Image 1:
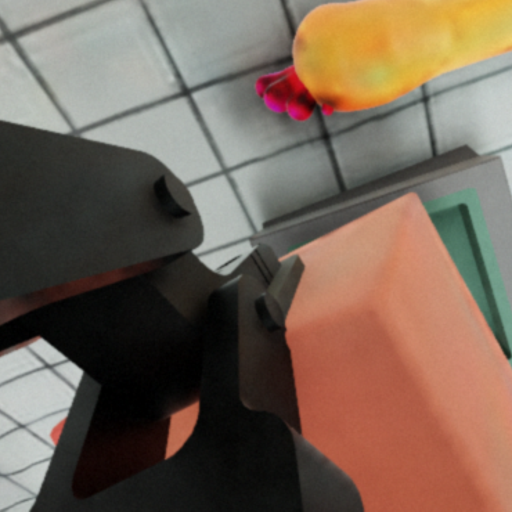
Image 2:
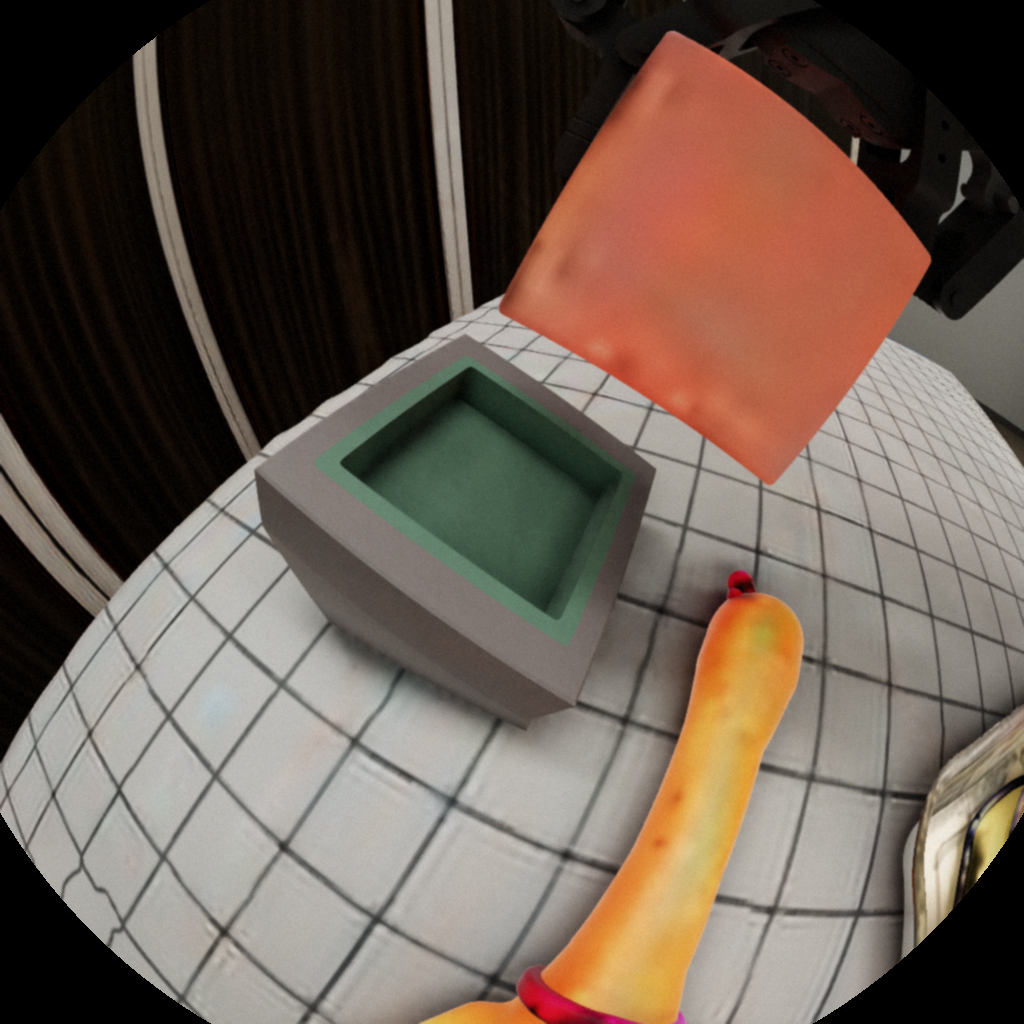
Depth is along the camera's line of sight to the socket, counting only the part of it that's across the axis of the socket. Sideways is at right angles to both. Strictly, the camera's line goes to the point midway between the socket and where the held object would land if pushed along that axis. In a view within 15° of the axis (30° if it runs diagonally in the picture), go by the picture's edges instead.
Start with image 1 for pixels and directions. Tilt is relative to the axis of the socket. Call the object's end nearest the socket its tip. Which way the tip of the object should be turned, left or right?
It should be turned to the left.
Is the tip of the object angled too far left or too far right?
Too far right
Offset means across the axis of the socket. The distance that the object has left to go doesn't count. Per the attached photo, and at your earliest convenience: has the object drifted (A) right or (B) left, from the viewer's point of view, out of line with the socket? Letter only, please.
B
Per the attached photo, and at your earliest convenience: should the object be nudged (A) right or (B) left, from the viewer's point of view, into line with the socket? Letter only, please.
A
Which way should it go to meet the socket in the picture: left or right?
Right
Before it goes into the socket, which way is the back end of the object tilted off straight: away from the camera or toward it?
The back end is tilted 4° away from the camera.
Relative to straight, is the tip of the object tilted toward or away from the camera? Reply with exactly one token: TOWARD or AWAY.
TOWARD
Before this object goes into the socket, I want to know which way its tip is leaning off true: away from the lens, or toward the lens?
Toward the lens
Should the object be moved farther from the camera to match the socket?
Yes
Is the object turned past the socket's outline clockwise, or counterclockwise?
counterclockwise
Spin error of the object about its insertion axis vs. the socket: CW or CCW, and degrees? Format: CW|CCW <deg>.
CCW 11
